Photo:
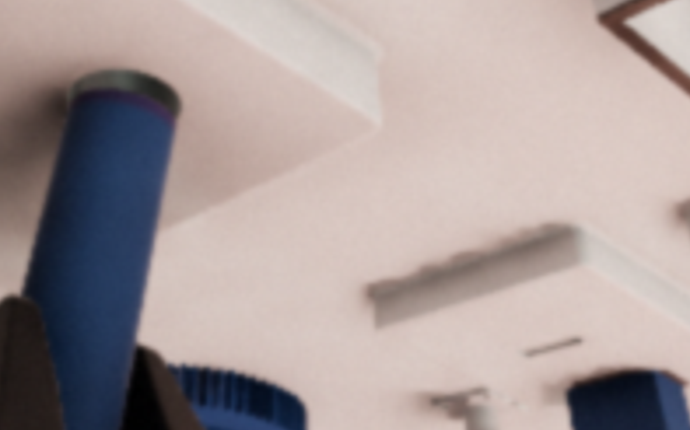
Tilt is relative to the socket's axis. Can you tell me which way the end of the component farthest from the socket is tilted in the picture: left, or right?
Left

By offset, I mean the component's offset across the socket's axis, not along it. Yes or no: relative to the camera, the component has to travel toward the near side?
No

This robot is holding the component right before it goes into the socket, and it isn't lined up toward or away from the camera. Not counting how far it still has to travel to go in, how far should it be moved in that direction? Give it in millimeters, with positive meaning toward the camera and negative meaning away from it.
-1.9 mm

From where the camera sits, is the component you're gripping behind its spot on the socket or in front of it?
In front

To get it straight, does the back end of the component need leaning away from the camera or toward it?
Toward the camera

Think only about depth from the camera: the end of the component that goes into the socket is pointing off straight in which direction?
Toward the camera

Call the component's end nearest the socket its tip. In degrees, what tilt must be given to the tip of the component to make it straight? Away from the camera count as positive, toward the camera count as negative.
+8°
